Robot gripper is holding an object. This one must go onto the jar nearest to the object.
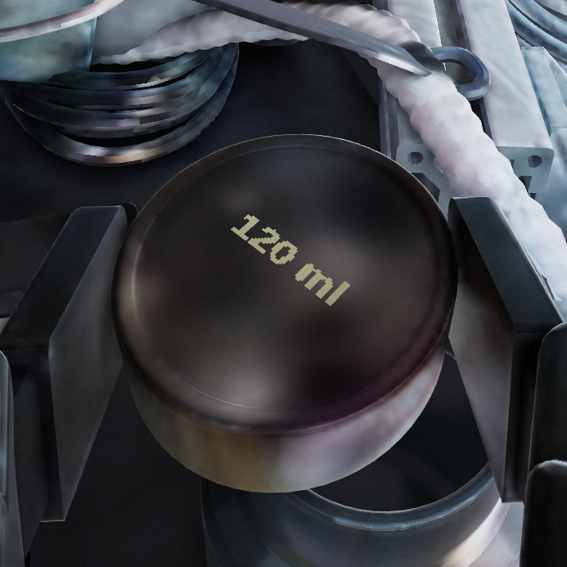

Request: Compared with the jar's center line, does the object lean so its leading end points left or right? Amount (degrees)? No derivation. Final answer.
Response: 0°
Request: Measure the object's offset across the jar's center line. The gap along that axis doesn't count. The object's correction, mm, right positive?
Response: 14.9 mm
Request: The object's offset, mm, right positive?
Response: -14.9 mm
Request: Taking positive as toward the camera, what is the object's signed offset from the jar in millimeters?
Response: -1.0 mm
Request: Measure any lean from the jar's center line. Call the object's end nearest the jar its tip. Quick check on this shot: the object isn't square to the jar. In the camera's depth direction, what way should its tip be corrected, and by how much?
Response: Toward the camera, 6°
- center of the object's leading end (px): (289, 322)
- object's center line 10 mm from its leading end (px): (289, 284)
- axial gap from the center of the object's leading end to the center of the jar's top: 9.1 mm
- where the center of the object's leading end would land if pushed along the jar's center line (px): (289, 359)
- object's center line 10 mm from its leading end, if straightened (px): (290, 278)
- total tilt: 6°
